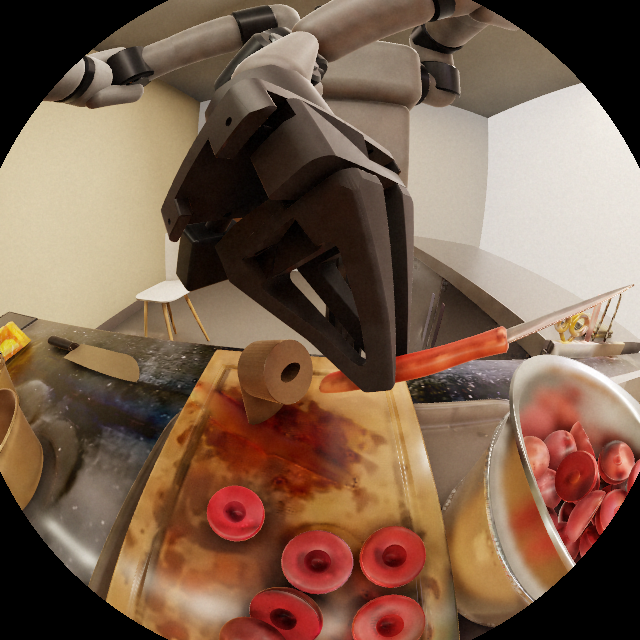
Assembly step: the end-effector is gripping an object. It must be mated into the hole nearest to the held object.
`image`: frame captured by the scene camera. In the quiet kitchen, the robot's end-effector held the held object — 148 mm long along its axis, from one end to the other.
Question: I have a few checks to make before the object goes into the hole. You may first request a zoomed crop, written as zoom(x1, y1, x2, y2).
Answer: zoom(250, 260, 450, 460)
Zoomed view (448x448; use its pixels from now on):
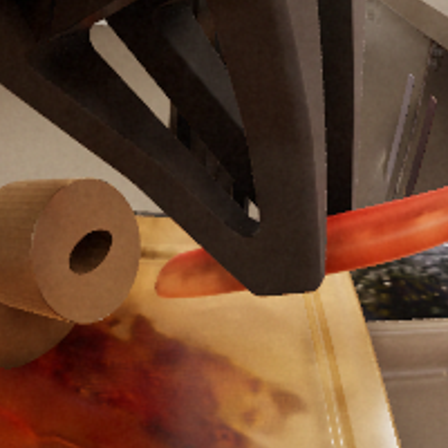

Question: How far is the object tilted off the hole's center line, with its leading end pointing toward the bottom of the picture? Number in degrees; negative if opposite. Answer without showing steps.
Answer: 11.5

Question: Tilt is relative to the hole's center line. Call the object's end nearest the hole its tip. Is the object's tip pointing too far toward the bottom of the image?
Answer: Yes

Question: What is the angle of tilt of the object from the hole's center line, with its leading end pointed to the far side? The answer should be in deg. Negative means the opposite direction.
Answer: 7.1

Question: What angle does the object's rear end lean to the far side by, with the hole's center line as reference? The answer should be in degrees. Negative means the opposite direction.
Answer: -7.1

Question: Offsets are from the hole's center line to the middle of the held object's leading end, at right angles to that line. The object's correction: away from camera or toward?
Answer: Toward the camera.
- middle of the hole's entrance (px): [91, 251]
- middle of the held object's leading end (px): [170, 277]
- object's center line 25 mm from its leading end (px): [253, 261]
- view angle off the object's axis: 44.8°
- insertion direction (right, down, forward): [-0.76, 0.08, 0.65]
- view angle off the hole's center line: 42.5°
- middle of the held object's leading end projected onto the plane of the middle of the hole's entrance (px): [96, 268]
